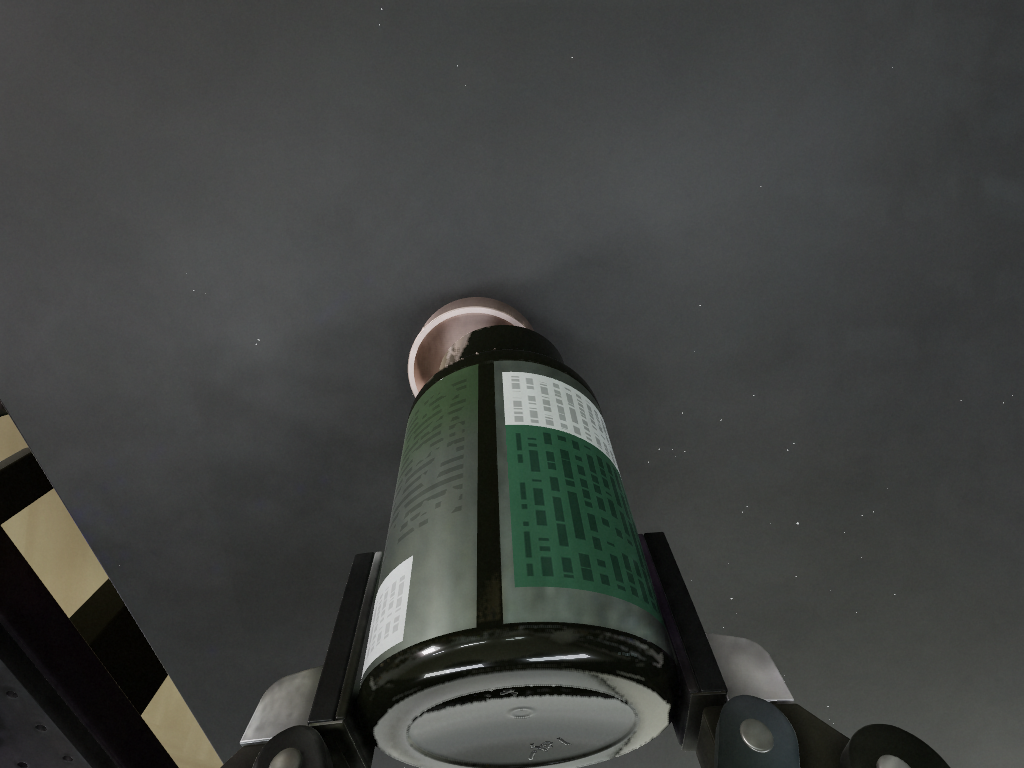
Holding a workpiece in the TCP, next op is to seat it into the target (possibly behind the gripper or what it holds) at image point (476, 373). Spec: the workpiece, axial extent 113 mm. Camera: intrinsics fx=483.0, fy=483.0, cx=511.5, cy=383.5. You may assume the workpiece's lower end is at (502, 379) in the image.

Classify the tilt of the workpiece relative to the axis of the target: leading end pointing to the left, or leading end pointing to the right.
left

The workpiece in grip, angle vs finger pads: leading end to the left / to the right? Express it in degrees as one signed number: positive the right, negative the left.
0

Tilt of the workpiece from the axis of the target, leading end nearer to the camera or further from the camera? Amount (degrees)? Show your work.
If it were straight, the workpiece would be seen about 23° from end-on
It's seen about 37° from end-on
Its rear end leans 37 - 23 = 14° further from the camera, so its leading end points nearer to the camera
Answer: nearer, 14 deg

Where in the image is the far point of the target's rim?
(473, 429)

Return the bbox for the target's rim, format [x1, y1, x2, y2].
[413, 312, 538, 428]

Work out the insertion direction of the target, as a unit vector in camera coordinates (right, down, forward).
[-0.02, -0.39, 0.92]

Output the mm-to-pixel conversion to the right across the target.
2.6

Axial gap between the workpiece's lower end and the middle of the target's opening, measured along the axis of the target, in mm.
6.7 mm

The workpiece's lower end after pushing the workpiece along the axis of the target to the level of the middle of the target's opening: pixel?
(502, 372)

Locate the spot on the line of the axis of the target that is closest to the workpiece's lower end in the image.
(475, 380)
